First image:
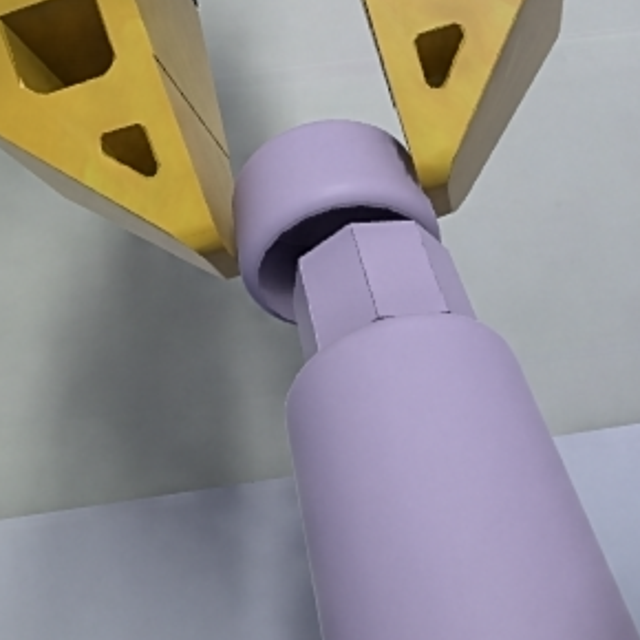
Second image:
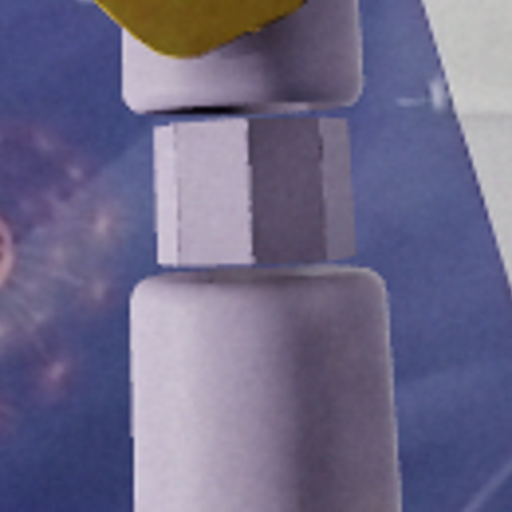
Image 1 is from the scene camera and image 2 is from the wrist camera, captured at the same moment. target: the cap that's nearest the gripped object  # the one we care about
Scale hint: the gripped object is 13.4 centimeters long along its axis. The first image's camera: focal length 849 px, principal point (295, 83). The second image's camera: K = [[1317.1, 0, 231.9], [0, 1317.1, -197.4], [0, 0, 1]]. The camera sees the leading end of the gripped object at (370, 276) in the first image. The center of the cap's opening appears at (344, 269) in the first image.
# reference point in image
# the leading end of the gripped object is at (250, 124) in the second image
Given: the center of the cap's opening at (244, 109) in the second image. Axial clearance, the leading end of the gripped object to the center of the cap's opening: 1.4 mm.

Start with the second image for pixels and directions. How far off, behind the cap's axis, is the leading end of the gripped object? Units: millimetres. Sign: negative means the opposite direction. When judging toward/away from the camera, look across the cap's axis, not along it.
-2
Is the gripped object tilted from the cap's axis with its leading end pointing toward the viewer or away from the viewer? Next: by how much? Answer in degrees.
0.9° away
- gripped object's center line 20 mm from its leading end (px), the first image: (425, 457)
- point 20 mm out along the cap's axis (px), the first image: (390, 447)
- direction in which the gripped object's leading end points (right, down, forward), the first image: [-0.17, -0.58, 0.79]
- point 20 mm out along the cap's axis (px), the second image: (254, 348)
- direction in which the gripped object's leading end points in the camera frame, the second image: [-0.04, -0.96, 0.29]
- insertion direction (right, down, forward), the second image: [-0.04, -0.96, 0.27]
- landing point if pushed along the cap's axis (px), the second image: (250, 107)
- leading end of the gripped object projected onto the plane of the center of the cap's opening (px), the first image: (367, 266)
